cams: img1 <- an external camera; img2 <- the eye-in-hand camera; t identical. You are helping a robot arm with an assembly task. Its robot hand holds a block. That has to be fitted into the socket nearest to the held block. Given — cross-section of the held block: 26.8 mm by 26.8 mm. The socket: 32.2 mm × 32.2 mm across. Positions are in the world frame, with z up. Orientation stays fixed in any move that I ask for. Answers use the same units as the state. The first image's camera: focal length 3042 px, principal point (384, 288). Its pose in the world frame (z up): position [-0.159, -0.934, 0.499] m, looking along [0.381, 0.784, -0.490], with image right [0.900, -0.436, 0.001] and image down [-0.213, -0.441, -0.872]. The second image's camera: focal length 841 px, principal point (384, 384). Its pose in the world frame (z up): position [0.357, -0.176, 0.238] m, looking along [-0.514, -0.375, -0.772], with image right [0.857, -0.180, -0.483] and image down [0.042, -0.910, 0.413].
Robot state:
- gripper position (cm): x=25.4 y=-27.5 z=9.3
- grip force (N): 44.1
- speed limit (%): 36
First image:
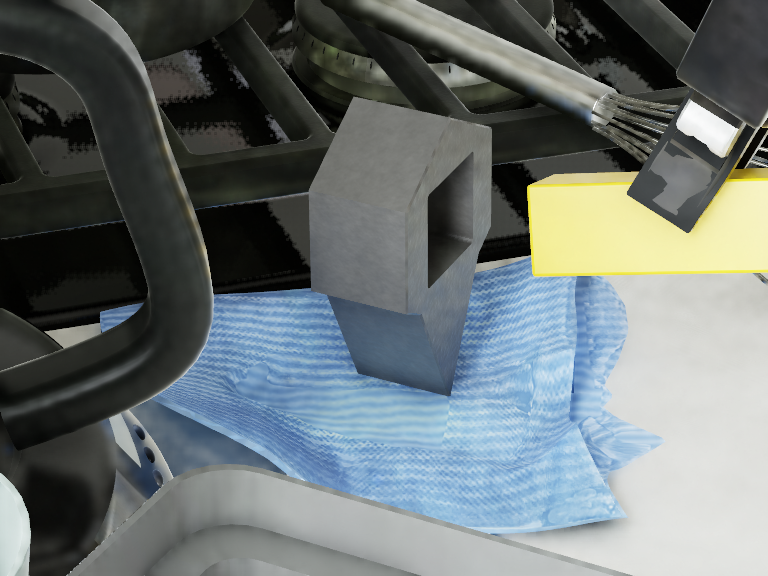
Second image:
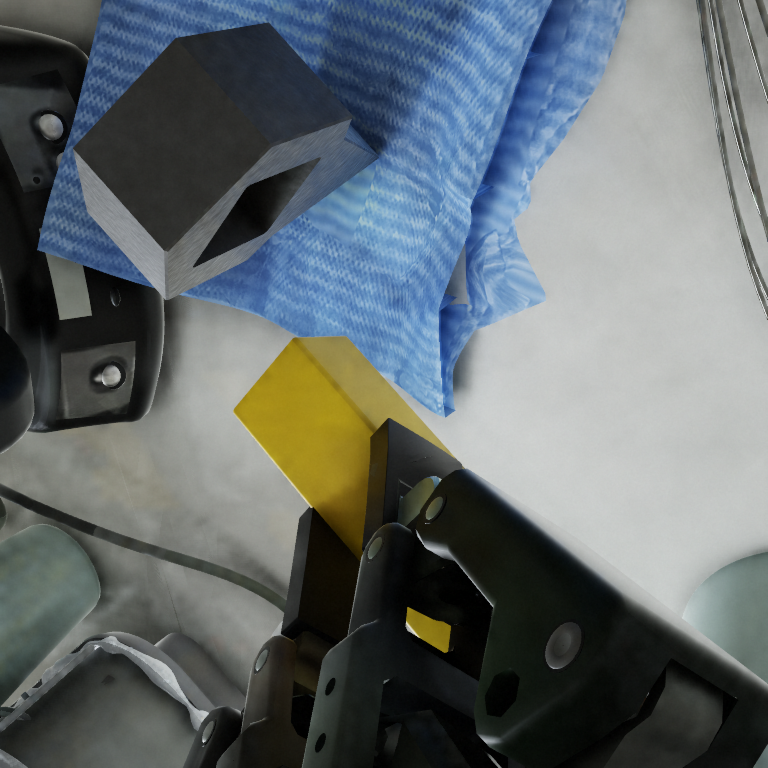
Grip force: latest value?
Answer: 44.1 N
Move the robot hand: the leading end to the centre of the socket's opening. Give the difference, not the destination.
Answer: x=-1.0 y=3.9 z=-1.5
